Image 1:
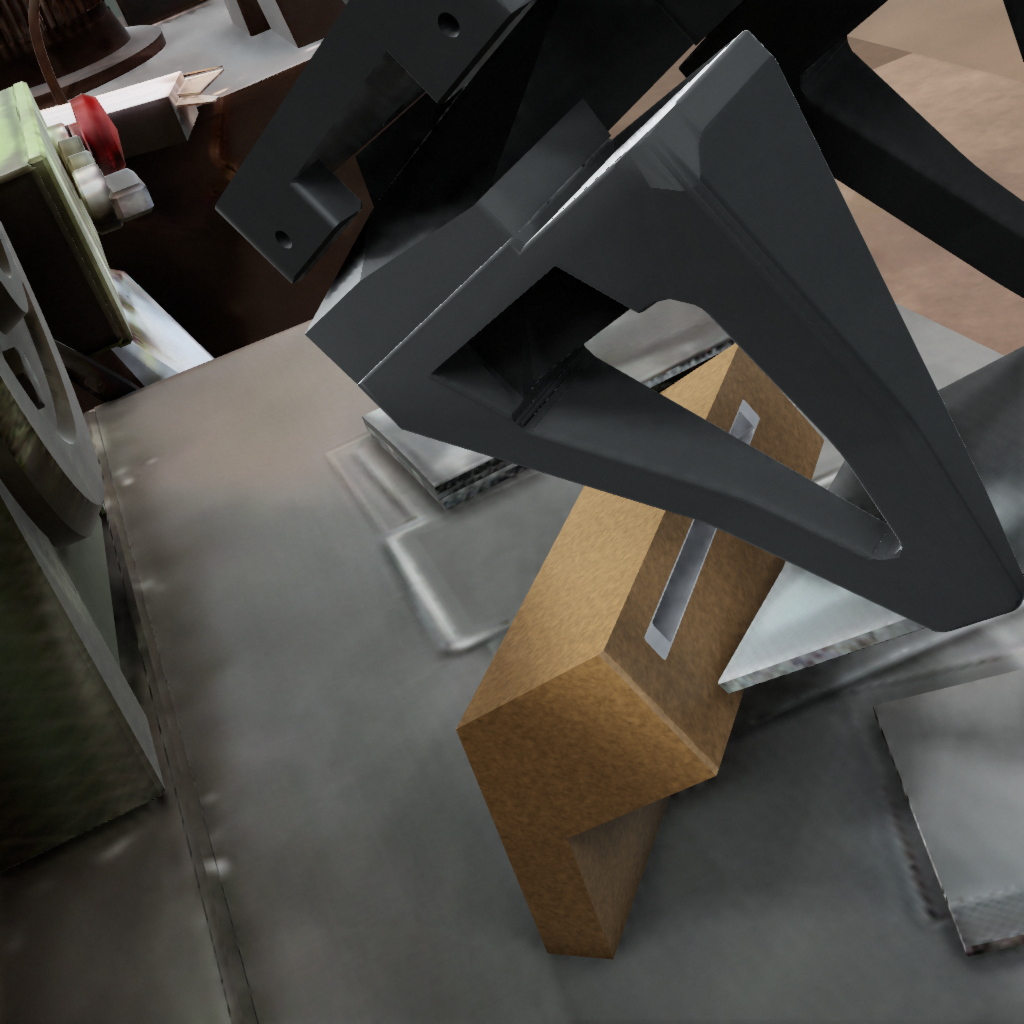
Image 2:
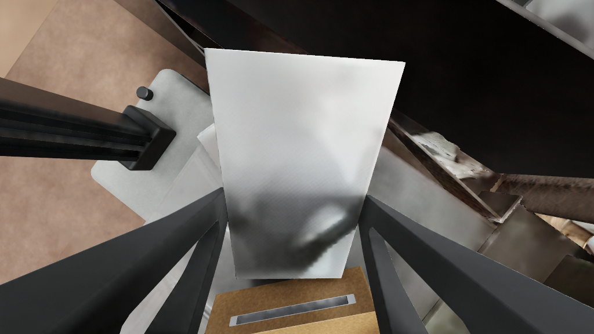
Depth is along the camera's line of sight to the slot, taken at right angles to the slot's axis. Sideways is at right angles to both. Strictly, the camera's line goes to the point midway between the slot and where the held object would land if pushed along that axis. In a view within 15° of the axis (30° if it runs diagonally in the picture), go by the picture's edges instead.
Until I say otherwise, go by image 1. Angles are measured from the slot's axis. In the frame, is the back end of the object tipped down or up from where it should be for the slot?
down
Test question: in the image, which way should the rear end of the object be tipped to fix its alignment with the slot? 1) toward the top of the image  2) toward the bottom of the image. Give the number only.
1
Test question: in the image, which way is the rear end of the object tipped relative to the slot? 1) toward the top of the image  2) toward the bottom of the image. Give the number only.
2
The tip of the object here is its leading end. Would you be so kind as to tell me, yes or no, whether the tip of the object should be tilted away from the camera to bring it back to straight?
No
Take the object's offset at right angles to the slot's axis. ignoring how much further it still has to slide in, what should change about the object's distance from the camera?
make it closer
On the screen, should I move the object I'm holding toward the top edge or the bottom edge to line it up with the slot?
top
